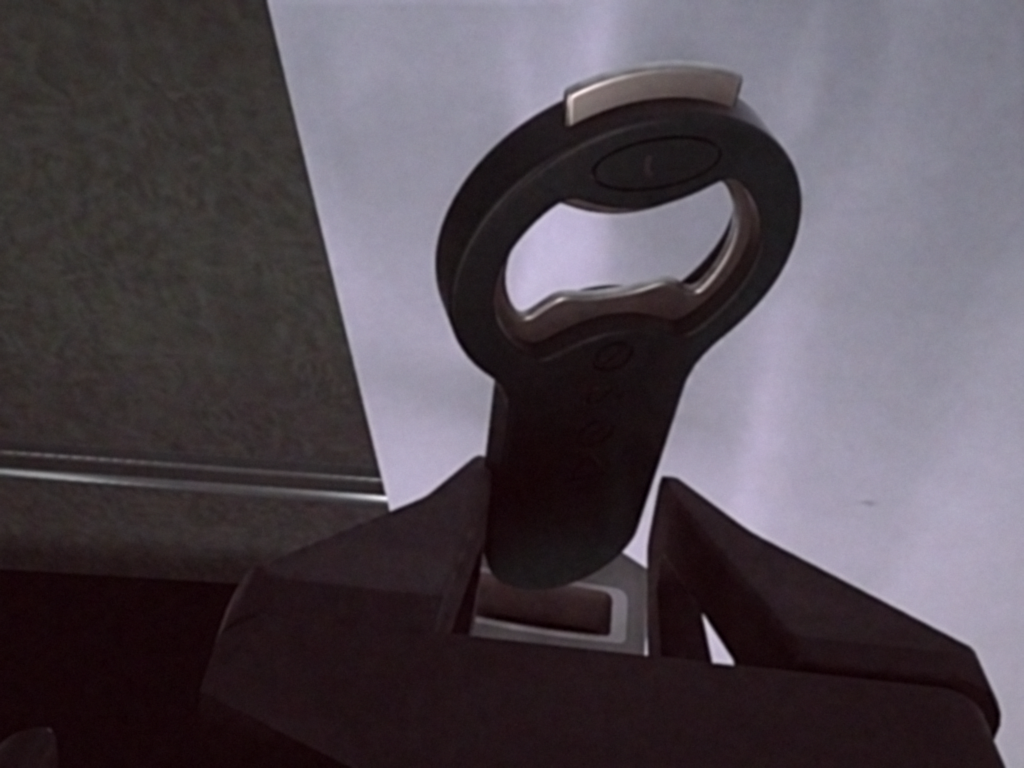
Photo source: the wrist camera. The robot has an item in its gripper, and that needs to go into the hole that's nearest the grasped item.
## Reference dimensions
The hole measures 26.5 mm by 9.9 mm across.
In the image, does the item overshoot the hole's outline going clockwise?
No.
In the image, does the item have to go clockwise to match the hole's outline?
Yes.
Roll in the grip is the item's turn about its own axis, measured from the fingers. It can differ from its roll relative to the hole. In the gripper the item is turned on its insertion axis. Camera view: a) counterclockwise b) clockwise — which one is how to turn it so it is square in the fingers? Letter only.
b
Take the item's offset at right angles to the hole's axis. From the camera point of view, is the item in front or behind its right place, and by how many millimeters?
In front, 1.8 mm
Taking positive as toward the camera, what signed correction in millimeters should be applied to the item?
-1.8 mm
